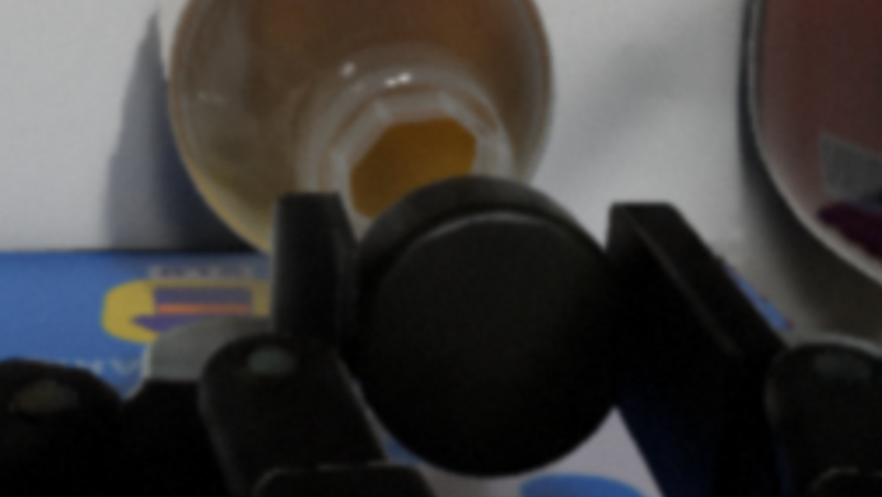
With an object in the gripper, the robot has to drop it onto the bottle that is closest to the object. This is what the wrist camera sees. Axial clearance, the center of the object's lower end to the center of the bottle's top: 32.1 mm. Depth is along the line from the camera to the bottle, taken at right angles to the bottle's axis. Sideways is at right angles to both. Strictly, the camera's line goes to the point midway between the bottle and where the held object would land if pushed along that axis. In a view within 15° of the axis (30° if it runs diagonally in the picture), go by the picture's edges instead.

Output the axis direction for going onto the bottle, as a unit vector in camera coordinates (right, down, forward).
[-0.06, -0.15, 0.99]

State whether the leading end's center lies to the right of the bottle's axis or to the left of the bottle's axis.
left

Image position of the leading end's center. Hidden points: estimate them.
(473, 307)

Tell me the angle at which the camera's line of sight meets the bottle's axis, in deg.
19°

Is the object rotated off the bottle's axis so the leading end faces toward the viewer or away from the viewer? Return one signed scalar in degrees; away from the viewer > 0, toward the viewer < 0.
5

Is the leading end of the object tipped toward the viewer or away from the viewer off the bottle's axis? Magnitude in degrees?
away, 5°

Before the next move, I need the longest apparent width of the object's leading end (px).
270 px

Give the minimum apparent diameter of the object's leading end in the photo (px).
262 px

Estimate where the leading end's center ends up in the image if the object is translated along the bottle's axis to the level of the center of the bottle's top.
(424, 220)

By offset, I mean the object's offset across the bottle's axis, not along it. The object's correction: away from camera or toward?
Toward the camera.

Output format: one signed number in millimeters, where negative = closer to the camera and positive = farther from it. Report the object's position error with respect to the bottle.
2.7

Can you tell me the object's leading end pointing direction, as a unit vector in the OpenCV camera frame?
[-0.04, -0.07, 1.00]

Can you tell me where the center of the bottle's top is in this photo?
(428, 195)

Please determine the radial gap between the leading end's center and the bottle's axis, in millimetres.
3.4 mm
